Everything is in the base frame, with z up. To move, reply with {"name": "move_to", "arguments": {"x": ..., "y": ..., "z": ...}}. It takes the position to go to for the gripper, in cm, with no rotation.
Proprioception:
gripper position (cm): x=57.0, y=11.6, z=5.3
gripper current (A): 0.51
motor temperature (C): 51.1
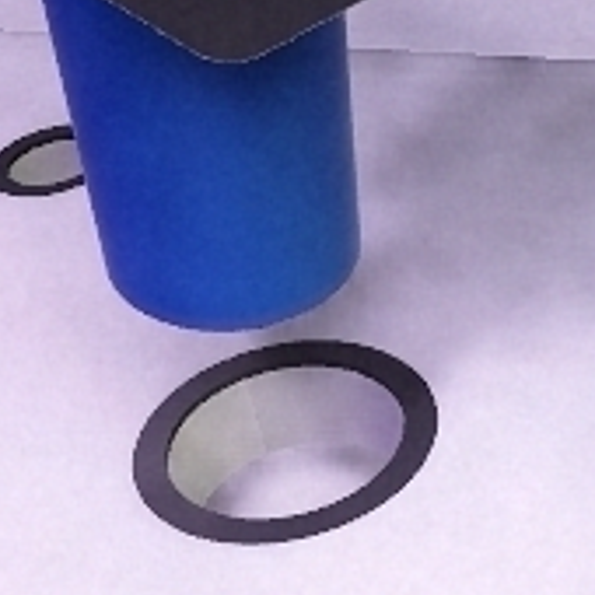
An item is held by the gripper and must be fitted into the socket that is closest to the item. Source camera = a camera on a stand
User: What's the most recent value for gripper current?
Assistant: 0.51 A
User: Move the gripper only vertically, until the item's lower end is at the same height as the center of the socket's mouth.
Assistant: {"name": "move_to", "arguments": {"x": 57.0, "y": 11.6, "z": 3.8}}
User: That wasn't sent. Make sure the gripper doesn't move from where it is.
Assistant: {"name": "move_to", "arguments": {"x": 57.0, "y": 11.6, "z": 5.3}}
